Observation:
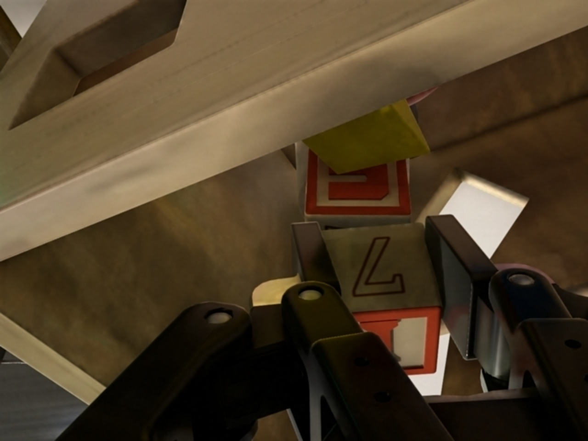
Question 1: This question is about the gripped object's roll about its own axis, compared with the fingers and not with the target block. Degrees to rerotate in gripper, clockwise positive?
+5.8°
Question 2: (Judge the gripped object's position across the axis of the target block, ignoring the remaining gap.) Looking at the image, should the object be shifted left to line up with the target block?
Yes
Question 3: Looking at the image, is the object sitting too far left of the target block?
No
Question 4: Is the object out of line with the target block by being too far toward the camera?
No
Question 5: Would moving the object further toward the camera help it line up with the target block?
Yes
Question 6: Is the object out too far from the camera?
Yes
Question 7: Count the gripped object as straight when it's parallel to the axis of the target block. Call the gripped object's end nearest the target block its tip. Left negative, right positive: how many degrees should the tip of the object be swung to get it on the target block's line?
4.2°
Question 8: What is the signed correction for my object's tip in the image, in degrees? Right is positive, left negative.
4.2°
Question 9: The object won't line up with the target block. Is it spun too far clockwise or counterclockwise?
It's spun 2.9° too far counterclockwise.
